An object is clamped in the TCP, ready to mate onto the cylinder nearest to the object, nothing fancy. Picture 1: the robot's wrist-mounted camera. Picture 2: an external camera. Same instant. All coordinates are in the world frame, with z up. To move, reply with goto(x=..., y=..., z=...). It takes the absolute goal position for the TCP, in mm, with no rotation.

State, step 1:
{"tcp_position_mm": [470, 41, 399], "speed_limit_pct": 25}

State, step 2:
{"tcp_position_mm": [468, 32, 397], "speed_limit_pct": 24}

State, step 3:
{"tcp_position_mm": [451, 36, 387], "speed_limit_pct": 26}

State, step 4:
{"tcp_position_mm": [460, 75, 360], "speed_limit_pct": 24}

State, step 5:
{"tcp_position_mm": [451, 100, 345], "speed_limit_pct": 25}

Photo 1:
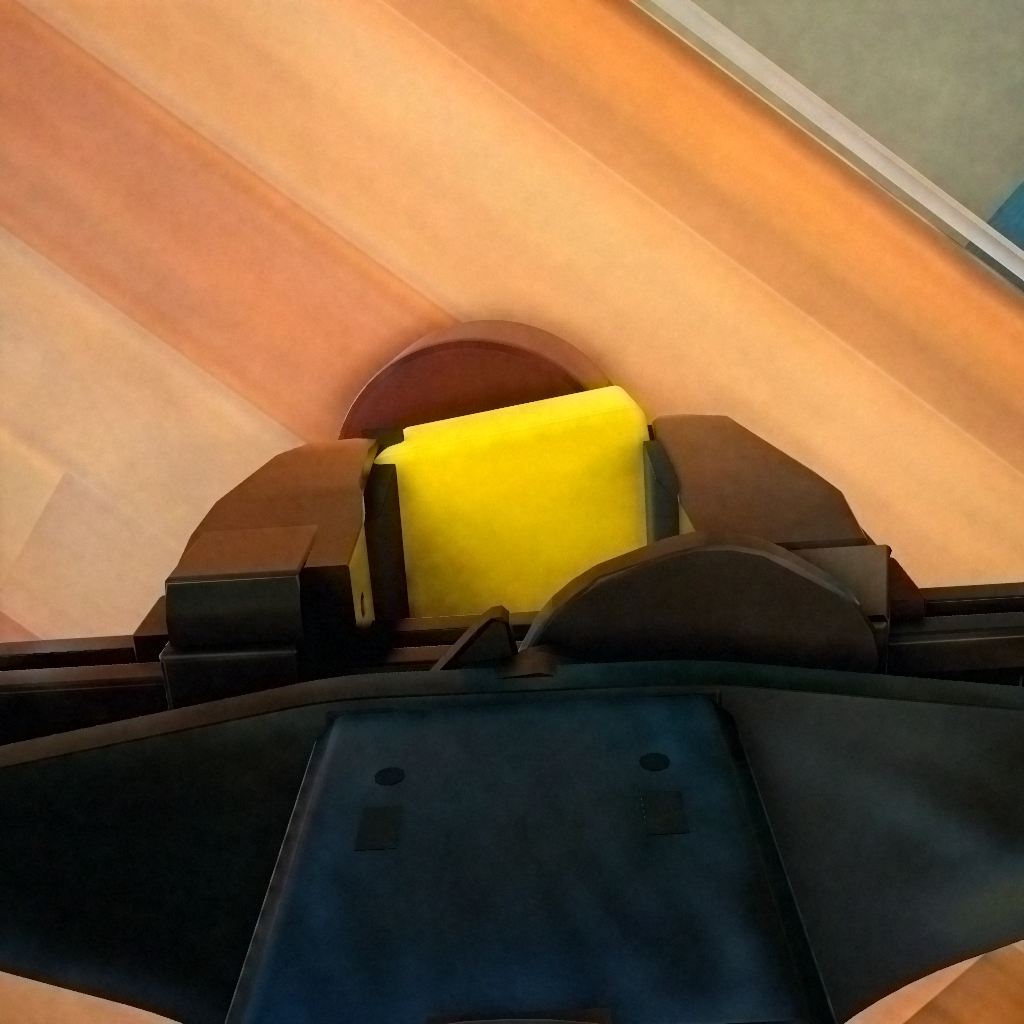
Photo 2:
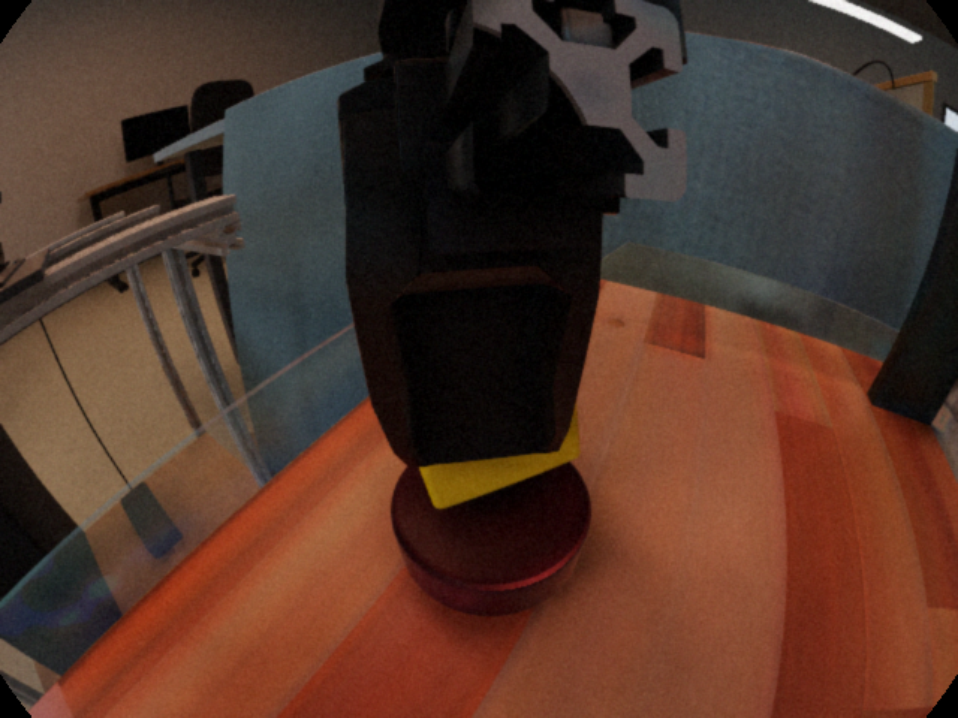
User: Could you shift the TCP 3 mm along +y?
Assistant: goto(x=451, y=103, z=345)
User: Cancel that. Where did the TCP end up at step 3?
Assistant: [451, 36, 387]
